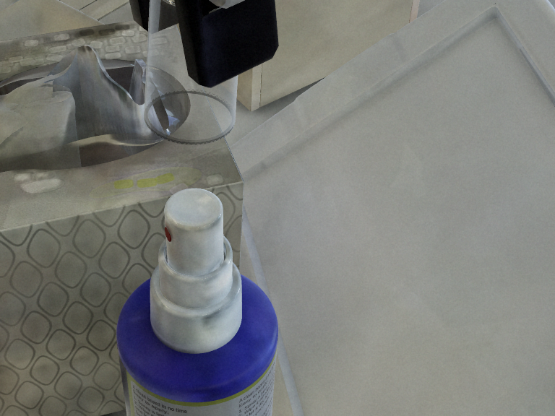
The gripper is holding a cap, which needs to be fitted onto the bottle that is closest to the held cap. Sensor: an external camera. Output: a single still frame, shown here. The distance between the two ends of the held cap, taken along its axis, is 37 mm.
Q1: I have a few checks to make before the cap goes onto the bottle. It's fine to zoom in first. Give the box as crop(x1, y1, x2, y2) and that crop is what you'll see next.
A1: crop(40, 0, 310, 270)
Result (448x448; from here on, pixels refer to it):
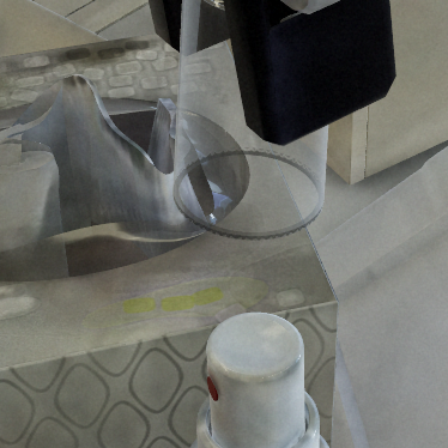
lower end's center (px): (248, 194)
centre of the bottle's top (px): (255, 343)
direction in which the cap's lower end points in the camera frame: [-0.10, 0.75, 0.65]
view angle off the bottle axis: 44 degrees
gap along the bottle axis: 30 mm
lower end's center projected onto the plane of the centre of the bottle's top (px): (253, 330)
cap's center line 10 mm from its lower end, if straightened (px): (247, 142)
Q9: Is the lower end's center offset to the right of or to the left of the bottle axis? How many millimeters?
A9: 0 mm
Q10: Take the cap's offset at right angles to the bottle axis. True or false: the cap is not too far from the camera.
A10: False
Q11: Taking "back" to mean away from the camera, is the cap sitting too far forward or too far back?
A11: too far back
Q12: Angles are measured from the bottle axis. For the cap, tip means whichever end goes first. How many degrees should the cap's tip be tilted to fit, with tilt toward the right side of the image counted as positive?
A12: 4°
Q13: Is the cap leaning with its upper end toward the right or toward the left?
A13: Its upper end is leaning toward the right.
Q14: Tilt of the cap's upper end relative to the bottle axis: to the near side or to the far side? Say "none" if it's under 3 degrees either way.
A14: far side
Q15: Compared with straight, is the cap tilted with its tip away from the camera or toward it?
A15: It's tilted with its tip toward the camera.
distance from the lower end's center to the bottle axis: 3 mm
